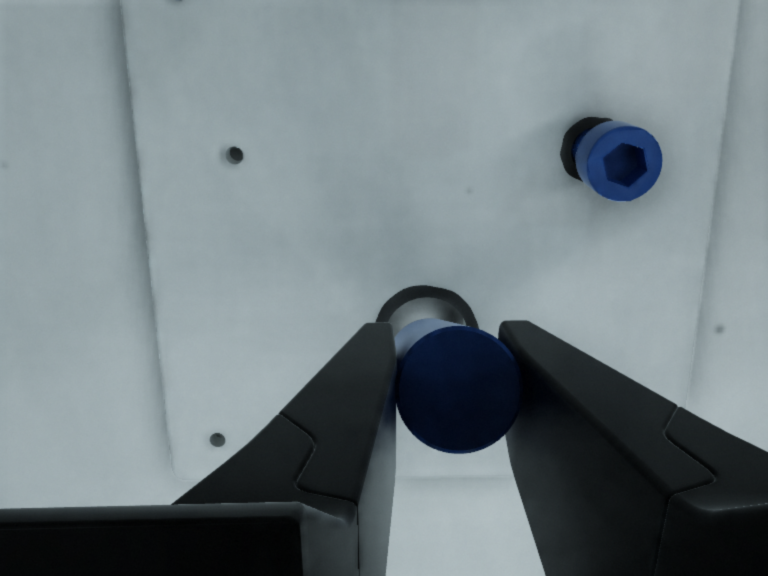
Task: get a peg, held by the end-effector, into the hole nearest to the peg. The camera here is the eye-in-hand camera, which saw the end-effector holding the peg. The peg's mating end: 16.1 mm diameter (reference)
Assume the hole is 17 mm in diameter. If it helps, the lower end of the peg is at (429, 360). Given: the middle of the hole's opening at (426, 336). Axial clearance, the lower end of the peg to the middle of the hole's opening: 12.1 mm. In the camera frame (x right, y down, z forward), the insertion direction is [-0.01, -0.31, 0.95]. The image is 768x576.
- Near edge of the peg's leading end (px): (421, 318)
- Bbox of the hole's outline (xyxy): [385, 297, 467, 374]
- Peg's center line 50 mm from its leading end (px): (459, 388)
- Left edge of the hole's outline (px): (385, 343)
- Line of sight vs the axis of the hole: 22°
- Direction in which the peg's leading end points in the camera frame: [-0.01, 0.03, 1.00]
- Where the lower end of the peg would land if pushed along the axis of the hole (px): (425, 336)
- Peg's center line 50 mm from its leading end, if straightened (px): (457, 518)

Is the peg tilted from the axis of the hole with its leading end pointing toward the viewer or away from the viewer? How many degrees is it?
Away, 19°

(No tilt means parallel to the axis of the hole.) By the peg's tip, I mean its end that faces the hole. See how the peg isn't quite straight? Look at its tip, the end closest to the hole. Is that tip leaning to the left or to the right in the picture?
Left

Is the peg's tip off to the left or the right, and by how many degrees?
The left, 4°

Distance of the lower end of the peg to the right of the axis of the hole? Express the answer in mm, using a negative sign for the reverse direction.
0
